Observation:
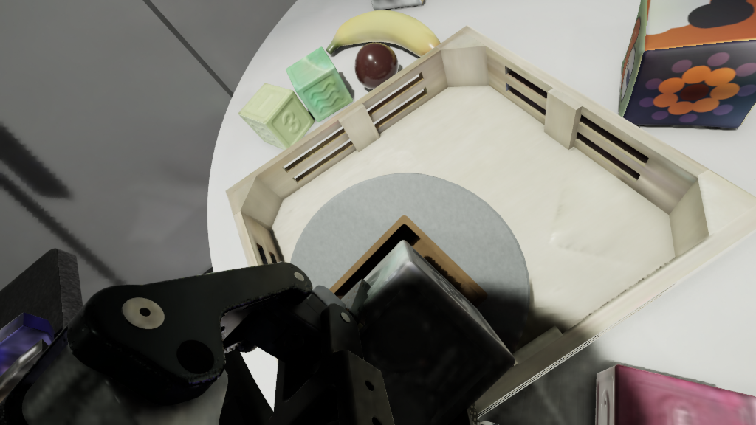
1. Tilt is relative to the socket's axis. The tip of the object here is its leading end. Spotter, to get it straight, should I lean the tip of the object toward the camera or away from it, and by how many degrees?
Toward the camera, 4°
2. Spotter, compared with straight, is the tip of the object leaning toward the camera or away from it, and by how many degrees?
Away from the camera, 4°
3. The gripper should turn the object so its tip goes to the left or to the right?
So the tip goes to the right.
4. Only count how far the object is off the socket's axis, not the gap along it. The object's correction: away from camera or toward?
Toward the camera.
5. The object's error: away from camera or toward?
Away from the camera.
